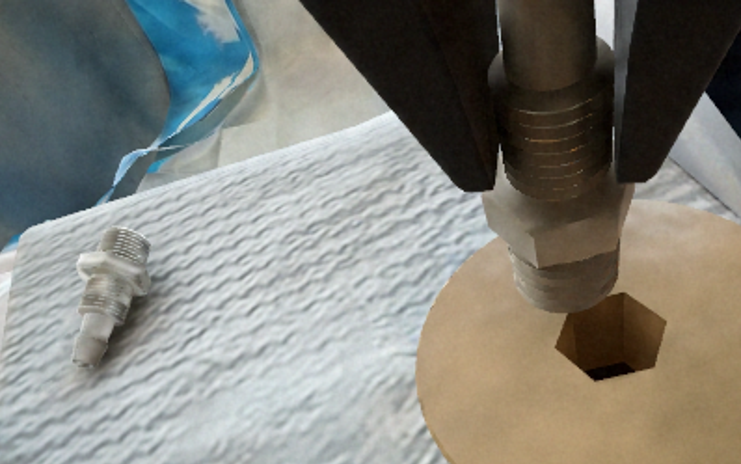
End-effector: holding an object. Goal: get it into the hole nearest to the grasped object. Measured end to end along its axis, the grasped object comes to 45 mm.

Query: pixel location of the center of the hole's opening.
(610, 334)
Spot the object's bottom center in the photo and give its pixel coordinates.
(565, 272)
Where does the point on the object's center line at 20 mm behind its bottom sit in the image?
(556, 148)
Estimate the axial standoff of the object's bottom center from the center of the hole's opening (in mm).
16.9
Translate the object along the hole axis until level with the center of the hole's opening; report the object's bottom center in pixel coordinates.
(574, 348)
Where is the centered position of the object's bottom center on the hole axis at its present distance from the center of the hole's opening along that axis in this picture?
(608, 256)
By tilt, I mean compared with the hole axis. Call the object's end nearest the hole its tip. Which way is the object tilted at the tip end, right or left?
Left
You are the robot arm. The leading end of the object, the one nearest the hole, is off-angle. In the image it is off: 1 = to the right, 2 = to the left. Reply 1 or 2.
2
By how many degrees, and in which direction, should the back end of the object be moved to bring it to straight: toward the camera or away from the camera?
6.3°, away from the camera
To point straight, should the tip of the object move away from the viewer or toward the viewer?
toward
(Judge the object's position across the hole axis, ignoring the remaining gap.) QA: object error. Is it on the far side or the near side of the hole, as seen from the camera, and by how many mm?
Near side, 2.1 mm
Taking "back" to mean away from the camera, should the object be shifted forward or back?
back
